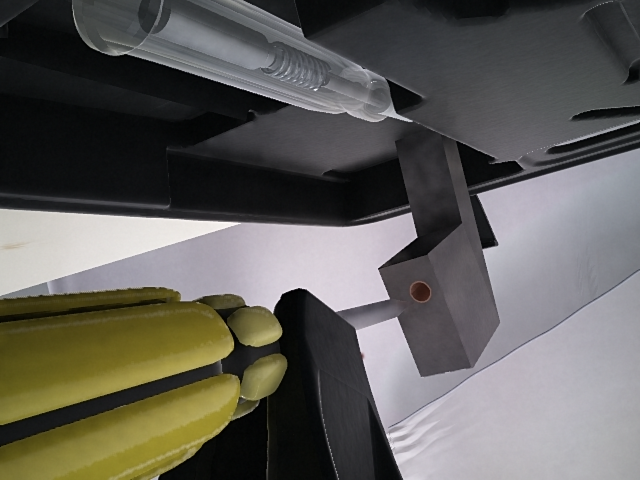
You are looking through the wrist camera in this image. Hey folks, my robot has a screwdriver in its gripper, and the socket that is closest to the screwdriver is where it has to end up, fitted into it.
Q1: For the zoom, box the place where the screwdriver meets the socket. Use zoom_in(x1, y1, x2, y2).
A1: zoom_in(320, 250, 450, 380)
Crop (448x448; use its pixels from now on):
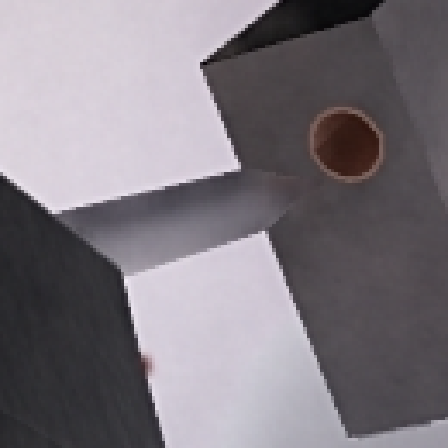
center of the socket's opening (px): (346, 144)
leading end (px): (292, 189)
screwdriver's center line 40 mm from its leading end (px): (123, 237)
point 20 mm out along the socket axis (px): (258, 233)
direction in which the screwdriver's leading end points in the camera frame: [0.39, 0.01, 0.92]
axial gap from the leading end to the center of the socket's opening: 6 mm
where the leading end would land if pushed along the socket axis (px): (317, 163)
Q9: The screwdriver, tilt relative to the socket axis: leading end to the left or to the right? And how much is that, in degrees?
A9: left, 3.0°
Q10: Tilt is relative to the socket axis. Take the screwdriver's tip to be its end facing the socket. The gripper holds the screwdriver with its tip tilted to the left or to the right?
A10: The tip is tilted to the left.
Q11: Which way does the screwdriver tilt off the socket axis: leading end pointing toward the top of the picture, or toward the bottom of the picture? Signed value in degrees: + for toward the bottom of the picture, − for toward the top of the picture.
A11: 16.6
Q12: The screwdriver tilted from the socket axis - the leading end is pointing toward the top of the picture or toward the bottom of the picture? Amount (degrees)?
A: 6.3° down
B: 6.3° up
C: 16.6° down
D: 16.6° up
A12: C
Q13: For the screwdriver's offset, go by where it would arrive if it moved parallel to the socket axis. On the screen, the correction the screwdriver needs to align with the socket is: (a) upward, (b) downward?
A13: (a) upward
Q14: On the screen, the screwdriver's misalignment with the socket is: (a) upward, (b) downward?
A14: (b) downward
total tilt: 16.9°
